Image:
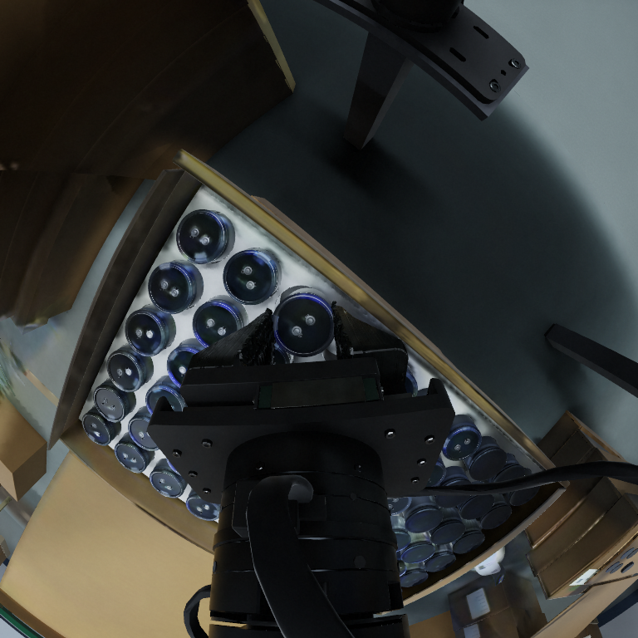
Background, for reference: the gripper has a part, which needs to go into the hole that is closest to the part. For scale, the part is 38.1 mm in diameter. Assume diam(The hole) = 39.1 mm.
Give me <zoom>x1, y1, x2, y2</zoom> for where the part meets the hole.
<zoom>220, 250, 360, 390</zoom>
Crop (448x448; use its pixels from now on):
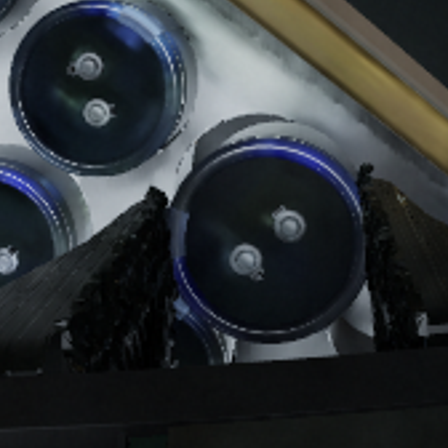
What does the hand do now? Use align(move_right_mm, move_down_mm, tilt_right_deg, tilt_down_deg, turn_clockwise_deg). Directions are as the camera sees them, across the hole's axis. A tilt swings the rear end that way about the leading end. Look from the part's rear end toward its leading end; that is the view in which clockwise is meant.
align(-5.1, -0.5, 0, 6, 0)
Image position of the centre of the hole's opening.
[258, 198]
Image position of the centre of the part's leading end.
[279, 205]
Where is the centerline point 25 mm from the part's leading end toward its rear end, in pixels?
[274, 222]
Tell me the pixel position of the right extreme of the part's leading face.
[363, 205]
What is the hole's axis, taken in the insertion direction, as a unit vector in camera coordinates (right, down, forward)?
[0.01, -0.25, 0.97]
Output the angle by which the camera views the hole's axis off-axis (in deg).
14
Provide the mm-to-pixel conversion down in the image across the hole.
4.2
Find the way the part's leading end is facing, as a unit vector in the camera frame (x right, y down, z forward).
[0.01, -0.16, 0.99]
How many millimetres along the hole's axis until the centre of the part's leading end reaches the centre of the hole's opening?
Hard to tell when looking along the axis: probably 0 to 13 mm. A side view would settle it.
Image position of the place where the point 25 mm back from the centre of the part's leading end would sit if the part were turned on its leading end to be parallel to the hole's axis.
[274, 234]
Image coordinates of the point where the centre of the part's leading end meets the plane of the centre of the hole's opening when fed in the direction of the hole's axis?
[280, 200]
